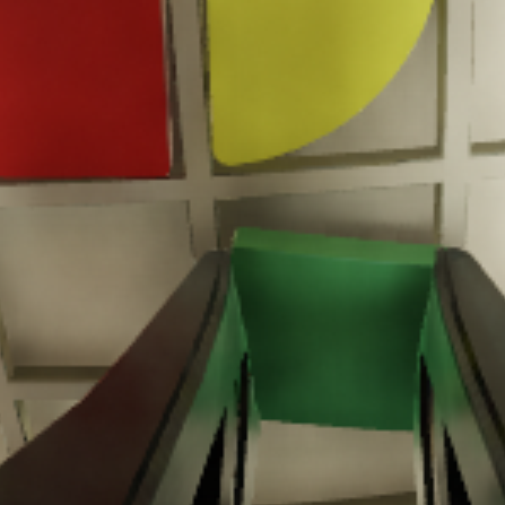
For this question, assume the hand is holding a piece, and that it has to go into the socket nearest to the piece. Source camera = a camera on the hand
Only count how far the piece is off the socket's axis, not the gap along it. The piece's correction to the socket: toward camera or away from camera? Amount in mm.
Toward camera, 3 mm.
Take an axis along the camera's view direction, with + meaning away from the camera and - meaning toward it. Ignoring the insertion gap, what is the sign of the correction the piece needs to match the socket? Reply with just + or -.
-
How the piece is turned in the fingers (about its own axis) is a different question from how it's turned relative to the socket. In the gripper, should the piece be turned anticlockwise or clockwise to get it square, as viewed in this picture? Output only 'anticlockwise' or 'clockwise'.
anticlockwise
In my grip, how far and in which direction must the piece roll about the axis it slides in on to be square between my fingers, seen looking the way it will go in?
7° counterclockwise
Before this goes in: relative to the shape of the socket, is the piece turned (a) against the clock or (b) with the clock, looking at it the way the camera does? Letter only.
b
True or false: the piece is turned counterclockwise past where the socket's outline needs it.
False
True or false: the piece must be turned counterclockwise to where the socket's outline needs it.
True
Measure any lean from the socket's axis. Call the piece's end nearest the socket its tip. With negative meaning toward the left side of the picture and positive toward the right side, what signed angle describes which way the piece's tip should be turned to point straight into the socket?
-6°
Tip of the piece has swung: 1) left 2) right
2
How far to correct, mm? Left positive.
-1 mm
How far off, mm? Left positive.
1 mm
